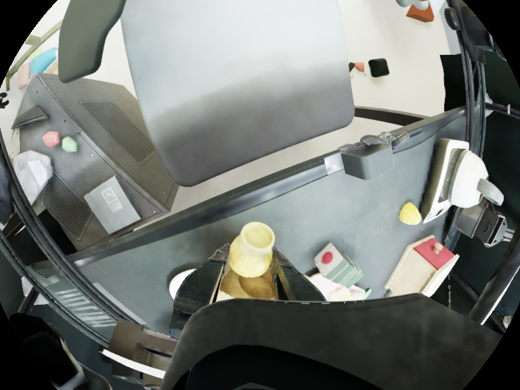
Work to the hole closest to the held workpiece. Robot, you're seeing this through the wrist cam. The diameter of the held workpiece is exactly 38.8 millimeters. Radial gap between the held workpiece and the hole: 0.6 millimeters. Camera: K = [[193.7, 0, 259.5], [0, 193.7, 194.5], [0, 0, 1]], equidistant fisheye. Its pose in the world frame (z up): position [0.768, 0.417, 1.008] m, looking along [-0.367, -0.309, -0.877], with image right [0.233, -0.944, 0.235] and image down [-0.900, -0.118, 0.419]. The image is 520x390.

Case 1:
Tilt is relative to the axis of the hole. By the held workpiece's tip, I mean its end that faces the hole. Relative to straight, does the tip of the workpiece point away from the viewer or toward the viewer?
away
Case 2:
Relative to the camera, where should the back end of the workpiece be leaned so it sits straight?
Away from the camera
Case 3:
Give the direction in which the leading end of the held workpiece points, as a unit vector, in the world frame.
[-0.94, -0.07, -0.33]
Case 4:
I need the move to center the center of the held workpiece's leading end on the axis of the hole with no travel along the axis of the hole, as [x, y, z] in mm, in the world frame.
[-3.3, -11.0, 15.9]
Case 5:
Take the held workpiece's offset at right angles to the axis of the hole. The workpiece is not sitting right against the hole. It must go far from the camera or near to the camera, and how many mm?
Near to the camera, by 8 mm.
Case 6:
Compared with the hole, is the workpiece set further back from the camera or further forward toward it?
Further back
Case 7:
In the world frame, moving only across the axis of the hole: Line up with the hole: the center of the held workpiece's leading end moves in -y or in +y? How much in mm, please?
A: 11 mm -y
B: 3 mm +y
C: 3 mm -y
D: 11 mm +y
A
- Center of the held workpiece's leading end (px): (248, 258)
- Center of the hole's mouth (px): (260, 280)
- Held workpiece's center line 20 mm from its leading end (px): (253, 247)
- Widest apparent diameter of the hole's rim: 43 px
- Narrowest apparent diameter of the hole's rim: 35 px
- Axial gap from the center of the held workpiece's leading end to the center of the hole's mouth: 11 mm
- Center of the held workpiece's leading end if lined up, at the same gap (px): (263, 274)
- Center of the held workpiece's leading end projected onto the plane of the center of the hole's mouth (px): (245, 265)
